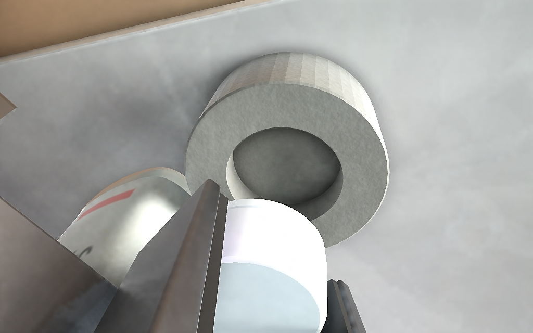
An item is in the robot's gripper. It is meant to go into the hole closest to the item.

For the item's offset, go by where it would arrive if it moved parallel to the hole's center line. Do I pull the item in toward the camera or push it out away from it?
Pull it in toward the camera, 6 mm.

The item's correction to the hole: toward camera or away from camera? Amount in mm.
Toward camera, 6 mm.

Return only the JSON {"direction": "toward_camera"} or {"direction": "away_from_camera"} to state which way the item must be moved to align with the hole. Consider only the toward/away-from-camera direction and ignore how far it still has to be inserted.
{"direction": "toward_camera"}

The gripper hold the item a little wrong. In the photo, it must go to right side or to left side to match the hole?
Right side

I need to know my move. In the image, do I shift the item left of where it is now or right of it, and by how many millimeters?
Right of it, 4 mm

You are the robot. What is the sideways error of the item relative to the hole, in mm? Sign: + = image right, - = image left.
-4 mm
